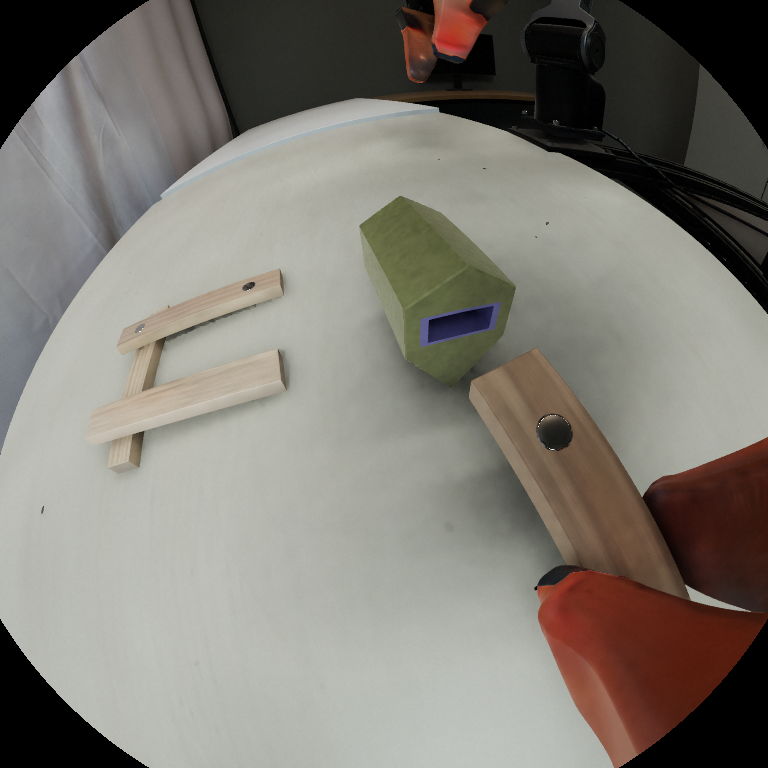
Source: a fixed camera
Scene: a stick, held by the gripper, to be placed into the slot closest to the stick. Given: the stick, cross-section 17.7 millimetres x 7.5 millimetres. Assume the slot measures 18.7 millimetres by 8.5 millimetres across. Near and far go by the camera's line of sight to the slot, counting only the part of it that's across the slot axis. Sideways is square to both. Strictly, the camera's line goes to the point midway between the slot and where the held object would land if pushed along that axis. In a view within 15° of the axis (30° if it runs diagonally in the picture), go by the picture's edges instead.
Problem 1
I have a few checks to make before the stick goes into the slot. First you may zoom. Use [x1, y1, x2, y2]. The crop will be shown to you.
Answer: [298, 210, 768, 680]
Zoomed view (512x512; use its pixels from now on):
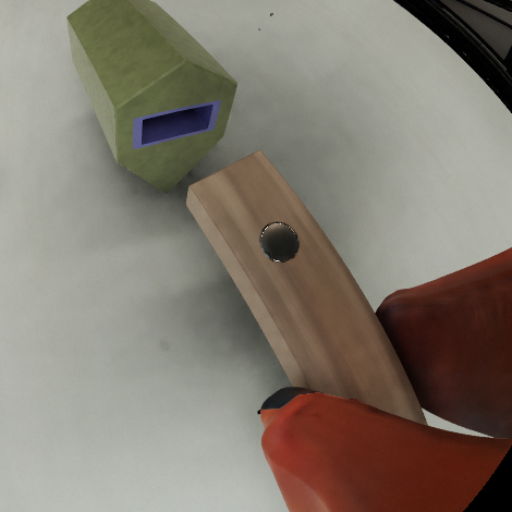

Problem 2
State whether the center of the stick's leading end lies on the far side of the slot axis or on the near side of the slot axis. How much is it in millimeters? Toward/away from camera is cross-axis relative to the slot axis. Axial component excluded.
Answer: 4 mm to the near side

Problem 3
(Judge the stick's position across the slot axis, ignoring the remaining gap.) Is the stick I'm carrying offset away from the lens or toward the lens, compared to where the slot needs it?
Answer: It's offset toward the lens.

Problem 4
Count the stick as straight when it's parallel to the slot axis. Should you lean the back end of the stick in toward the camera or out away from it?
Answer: toward

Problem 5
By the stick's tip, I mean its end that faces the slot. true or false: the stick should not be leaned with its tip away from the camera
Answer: false

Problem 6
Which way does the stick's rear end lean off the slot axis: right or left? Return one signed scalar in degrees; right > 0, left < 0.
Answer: 5

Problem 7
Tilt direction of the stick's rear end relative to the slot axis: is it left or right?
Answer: Right

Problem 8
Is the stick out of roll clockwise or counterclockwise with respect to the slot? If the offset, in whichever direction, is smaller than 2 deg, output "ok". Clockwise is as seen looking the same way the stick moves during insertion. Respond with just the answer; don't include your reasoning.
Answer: Counterclockwise

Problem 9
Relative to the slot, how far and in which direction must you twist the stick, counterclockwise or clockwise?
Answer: Twist it 6° clockwise.

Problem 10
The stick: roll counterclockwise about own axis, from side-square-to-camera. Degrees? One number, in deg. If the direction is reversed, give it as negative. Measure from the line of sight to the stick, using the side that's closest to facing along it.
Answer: -27

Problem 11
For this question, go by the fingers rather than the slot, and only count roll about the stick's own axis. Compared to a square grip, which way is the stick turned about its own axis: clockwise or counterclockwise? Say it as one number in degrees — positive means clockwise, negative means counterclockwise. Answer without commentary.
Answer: -1

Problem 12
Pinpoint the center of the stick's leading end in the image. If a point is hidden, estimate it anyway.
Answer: (223, 176)

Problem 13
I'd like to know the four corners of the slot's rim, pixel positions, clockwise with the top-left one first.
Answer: (142, 119), (213, 103), (207, 128), (141, 144)

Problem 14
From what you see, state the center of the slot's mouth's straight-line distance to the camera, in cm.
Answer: 8.3 cm

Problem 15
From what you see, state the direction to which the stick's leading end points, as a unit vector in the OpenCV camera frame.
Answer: [-0.38, -0.75, 0.53]

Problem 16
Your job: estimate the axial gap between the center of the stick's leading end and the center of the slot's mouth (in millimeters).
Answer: 20

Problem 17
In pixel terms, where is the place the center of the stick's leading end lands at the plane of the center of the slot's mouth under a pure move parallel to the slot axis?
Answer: (180, 110)
